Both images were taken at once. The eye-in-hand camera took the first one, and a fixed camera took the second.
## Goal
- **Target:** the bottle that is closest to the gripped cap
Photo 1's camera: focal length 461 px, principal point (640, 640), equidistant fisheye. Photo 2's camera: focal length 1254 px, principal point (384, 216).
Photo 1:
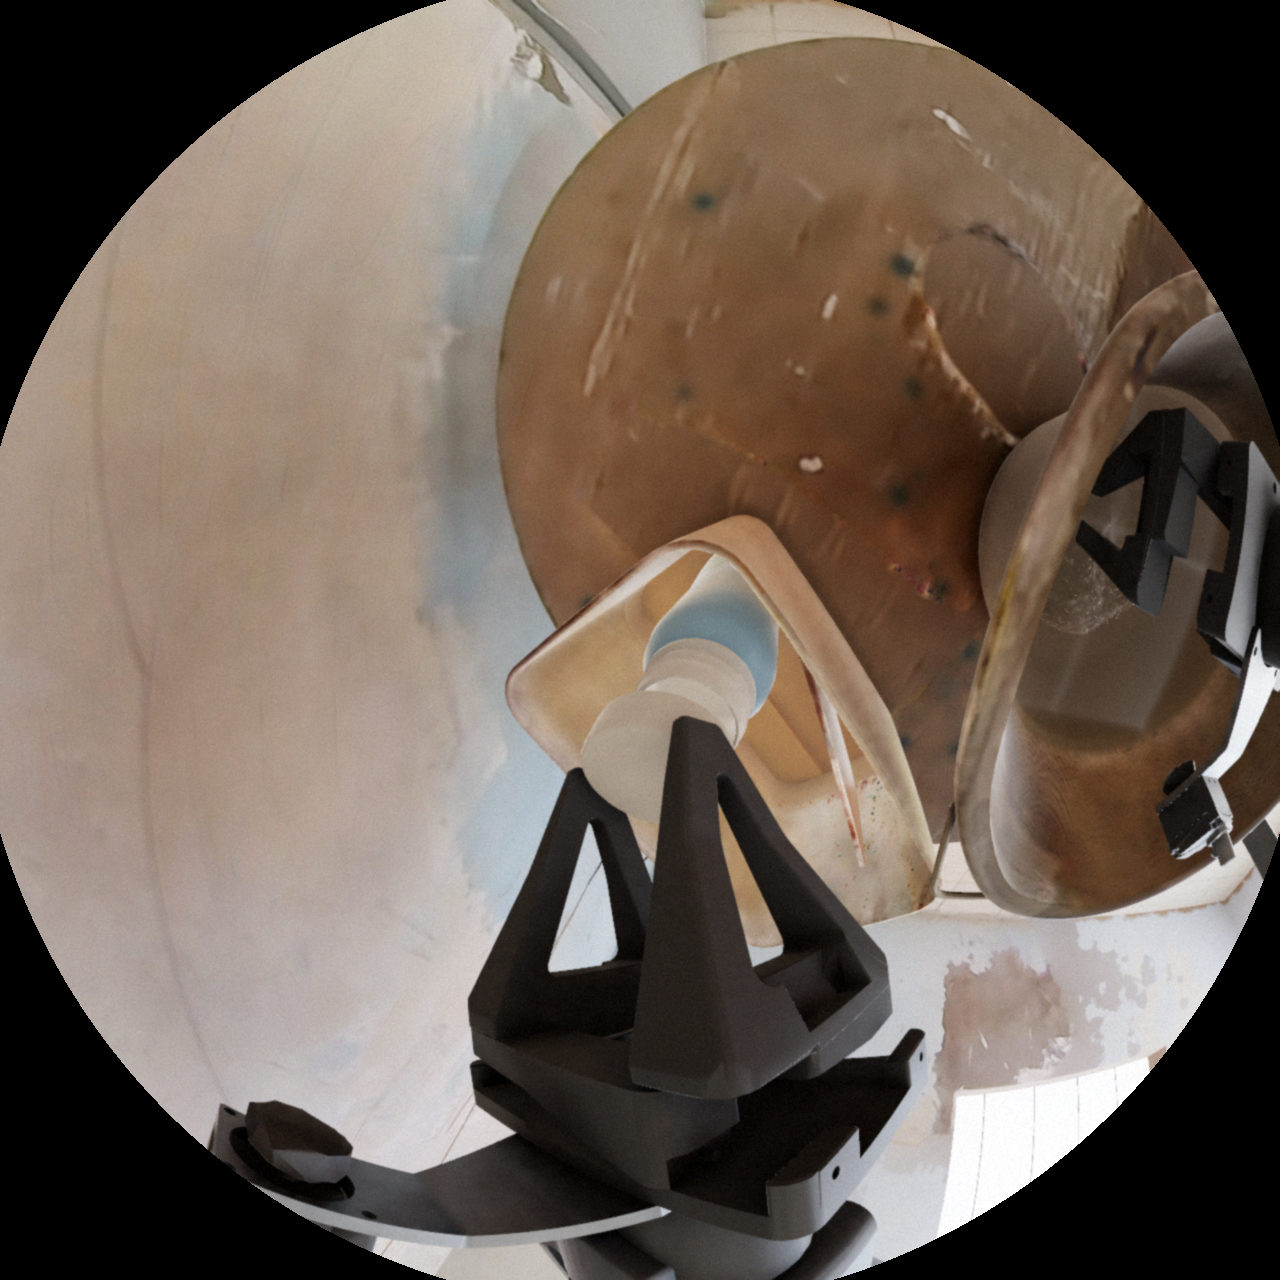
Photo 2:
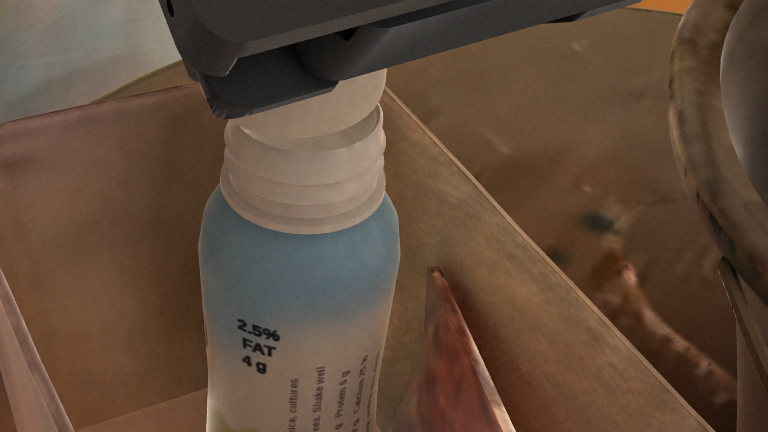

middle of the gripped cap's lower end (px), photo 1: (664, 745)
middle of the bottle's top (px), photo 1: (683, 725)
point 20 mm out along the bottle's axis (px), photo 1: (664, 768)
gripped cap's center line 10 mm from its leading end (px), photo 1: (654, 771)
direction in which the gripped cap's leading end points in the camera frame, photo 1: [0.30, -0.53, 0.79]
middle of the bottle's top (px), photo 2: (306, 109)
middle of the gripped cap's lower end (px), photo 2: (292, 76)
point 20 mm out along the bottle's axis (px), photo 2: (310, 31)
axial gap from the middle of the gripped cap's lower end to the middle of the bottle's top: 9.0 mm
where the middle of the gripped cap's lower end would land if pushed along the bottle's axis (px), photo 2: (290, 111)
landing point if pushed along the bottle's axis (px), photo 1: (672, 727)

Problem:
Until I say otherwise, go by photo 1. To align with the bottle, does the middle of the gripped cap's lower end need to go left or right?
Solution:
right

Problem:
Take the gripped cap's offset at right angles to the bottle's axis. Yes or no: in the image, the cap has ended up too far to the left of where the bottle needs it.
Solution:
Yes

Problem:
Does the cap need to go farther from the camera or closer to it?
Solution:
Closer to the camera, by 2.6 mm.

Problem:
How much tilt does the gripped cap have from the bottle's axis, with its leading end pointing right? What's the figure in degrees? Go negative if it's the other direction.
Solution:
-4

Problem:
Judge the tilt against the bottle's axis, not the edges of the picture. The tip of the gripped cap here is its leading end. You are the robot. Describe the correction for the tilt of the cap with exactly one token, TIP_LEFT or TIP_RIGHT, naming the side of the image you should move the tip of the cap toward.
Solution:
TIP_RIGHT

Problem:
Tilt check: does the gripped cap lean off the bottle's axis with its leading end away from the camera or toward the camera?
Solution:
toward

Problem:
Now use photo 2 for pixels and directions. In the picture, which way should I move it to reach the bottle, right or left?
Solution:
right

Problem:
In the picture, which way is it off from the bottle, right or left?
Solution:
left

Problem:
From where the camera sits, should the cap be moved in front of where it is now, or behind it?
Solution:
behind

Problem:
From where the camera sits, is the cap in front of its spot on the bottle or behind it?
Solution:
in front
